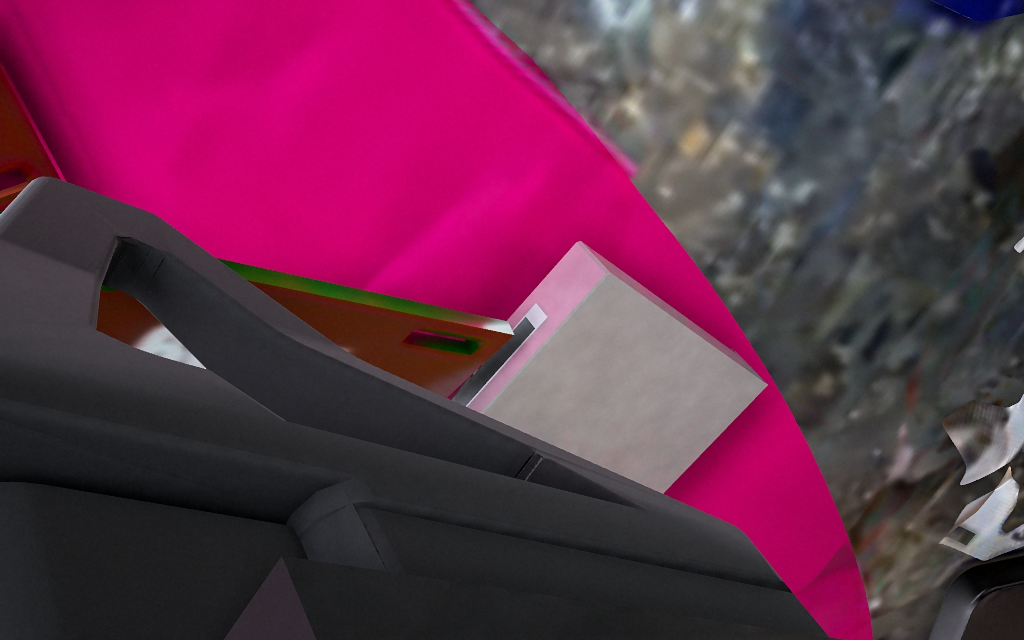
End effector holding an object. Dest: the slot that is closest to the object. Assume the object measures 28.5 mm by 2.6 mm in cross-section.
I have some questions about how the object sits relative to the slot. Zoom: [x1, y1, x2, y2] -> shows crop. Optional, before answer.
[0, 0, 630, 630]
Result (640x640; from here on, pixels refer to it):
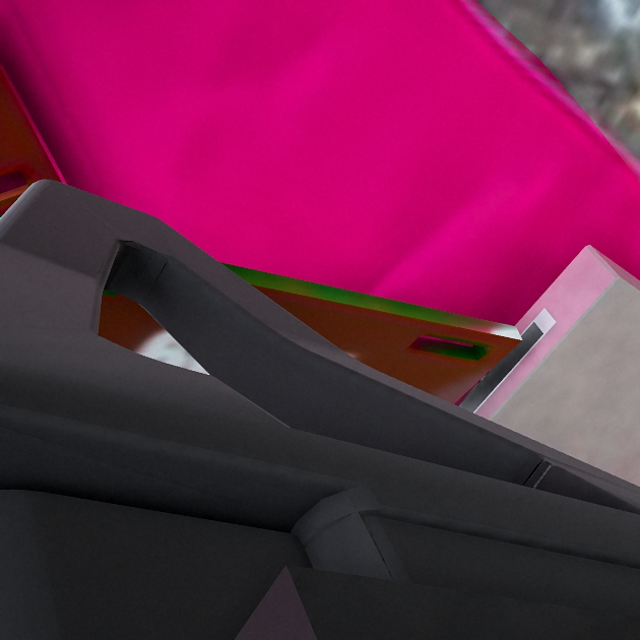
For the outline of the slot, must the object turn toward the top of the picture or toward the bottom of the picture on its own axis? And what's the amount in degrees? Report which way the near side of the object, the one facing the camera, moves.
14° up
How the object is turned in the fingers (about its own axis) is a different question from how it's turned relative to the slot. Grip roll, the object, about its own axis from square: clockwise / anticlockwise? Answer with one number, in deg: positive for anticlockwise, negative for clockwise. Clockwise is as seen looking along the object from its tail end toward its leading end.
-16
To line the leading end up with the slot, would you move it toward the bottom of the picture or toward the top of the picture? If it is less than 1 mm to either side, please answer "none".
none
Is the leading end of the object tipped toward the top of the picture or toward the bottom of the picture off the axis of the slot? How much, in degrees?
12° up
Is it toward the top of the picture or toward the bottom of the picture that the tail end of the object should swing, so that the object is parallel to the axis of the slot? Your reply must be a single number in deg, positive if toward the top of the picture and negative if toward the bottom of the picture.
12
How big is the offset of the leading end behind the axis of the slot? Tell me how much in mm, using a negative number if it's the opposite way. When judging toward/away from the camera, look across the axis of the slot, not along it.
0.2
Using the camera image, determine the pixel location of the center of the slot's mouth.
(478, 395)
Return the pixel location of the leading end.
(460, 388)
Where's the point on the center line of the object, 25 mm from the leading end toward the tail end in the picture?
(333, 369)
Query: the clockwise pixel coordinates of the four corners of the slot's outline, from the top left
(534, 321), (543, 333), (423, 467), (416, 454)
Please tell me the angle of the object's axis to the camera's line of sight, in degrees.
45
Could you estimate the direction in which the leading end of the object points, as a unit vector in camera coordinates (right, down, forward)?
[0.67, 0.15, 0.73]
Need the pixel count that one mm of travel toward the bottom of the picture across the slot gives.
6.3
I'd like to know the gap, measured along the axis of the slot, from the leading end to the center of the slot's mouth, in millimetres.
4.0
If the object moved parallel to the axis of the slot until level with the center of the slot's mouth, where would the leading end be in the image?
(476, 396)
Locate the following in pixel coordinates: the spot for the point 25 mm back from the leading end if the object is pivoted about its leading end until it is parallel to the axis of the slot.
(343, 331)
